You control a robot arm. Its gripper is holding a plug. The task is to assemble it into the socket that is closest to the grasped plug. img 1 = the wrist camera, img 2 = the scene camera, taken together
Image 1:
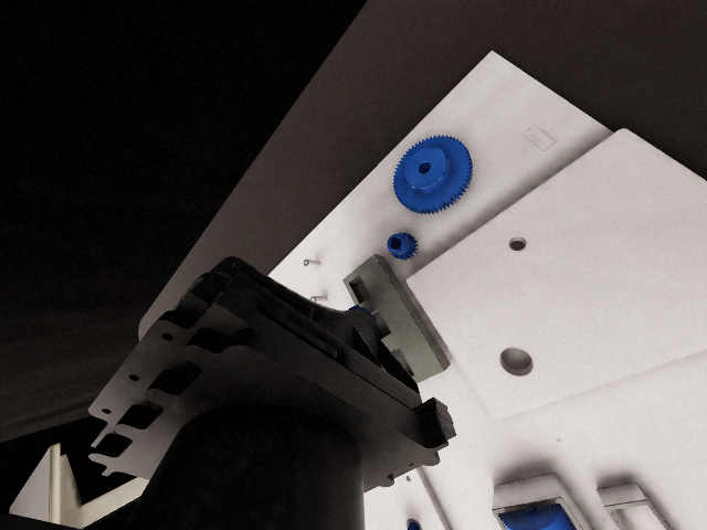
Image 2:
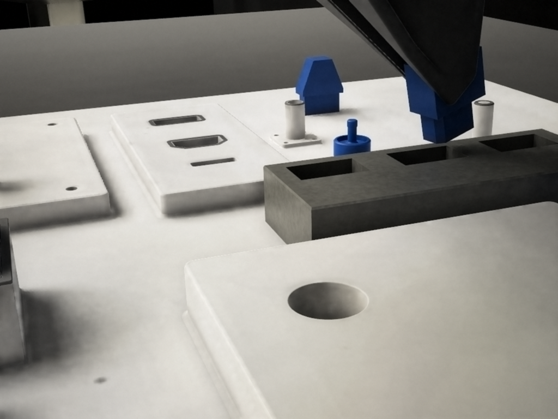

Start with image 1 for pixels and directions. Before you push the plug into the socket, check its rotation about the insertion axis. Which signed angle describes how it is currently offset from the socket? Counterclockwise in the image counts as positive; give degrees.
+14°
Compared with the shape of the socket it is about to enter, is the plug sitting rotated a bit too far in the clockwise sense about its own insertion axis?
No
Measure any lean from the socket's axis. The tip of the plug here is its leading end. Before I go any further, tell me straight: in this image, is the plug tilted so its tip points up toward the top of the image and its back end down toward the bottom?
Yes
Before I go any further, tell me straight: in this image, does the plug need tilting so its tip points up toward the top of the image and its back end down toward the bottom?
No
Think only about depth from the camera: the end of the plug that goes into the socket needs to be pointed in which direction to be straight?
Toward the camera
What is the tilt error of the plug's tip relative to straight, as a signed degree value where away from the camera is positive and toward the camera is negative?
+9°
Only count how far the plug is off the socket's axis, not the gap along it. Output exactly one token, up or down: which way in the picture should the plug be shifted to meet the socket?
down
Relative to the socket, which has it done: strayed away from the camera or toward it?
away
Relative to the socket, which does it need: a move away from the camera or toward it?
toward
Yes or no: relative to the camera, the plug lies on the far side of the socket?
Yes
